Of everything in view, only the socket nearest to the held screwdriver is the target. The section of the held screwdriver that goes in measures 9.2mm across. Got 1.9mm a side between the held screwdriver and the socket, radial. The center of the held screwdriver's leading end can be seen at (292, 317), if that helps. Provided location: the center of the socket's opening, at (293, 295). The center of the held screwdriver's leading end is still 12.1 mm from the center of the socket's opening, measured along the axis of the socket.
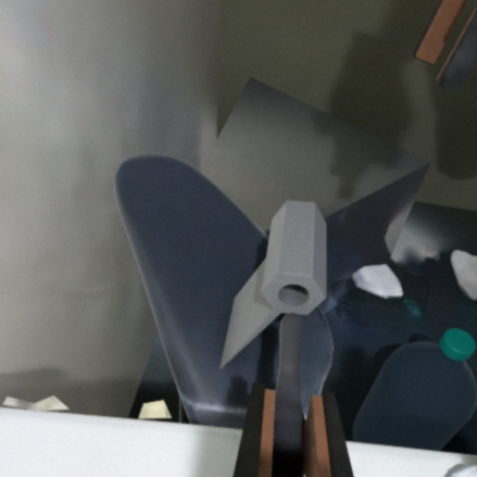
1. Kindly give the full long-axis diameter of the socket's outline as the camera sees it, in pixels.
31 px
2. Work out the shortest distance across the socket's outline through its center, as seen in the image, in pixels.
22 px
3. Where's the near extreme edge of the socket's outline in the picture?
(294, 284)
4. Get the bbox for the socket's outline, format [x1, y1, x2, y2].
[278, 284, 309, 306]
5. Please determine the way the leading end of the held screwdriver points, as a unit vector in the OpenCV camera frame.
[0.03, -0.62, 0.78]
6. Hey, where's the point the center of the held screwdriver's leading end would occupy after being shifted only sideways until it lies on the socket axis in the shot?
(292, 317)
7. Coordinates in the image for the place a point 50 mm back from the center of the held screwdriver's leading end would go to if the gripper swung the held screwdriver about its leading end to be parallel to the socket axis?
(283, 437)
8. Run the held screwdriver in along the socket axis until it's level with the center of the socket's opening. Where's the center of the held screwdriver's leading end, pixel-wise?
(294, 295)
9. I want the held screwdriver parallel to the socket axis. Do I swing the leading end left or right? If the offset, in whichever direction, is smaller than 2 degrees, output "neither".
neither
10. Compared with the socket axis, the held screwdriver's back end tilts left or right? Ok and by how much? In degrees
right, 1 degree
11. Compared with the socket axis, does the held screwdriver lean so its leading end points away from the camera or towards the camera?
away
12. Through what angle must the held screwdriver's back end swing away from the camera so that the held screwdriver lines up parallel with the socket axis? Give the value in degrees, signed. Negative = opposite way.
7
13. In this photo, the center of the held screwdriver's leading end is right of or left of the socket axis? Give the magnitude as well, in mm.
right, 0.2 mm
